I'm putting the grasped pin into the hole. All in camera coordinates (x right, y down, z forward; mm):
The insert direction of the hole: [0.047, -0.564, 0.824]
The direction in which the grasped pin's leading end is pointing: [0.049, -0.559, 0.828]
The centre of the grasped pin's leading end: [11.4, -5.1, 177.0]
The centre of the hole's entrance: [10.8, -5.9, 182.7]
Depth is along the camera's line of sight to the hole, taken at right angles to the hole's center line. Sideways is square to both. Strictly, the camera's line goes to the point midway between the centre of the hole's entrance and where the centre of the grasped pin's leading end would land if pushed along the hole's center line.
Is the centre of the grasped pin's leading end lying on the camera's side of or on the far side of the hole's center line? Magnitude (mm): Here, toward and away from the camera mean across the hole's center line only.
Camera's side, 2.5 mm

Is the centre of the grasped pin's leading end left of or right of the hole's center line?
Right

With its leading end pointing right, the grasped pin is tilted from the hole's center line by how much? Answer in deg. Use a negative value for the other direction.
0
